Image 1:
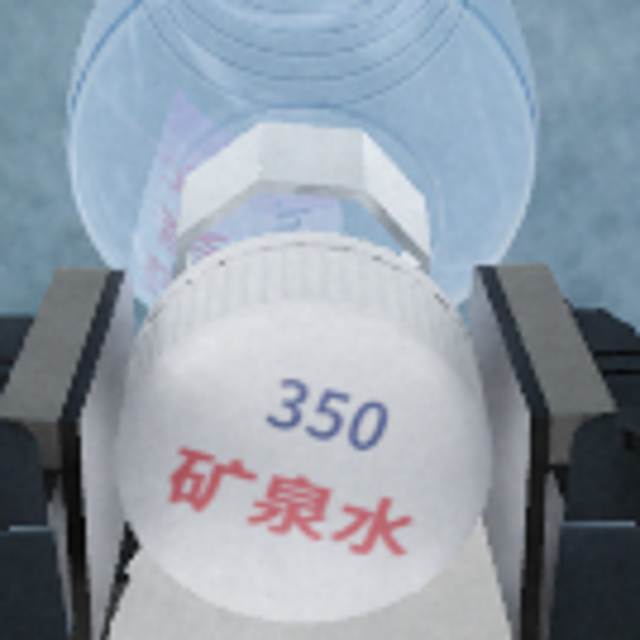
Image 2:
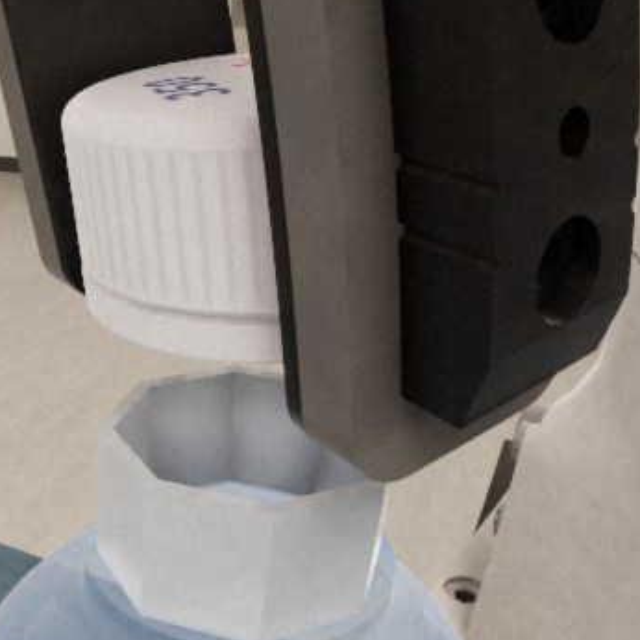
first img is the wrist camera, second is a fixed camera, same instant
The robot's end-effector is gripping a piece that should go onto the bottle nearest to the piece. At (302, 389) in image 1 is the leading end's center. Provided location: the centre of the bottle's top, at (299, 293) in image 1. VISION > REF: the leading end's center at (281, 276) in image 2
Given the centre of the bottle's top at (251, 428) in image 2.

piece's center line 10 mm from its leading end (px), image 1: (303, 439)
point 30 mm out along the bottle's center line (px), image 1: (296, 474)
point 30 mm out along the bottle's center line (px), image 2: (271, 85)
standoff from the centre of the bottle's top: 13.8 mm
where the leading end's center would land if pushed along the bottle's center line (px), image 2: (269, 421)
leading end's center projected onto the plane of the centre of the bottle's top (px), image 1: (303, 313)
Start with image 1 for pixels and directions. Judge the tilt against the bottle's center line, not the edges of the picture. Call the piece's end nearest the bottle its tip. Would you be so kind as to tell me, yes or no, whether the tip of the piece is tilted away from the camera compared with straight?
Yes
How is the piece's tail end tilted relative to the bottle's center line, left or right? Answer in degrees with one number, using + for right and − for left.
+1
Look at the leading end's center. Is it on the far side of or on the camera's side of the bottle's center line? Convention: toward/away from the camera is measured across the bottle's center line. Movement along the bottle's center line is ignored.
far side
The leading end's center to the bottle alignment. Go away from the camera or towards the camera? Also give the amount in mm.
towards, 2.3 mm
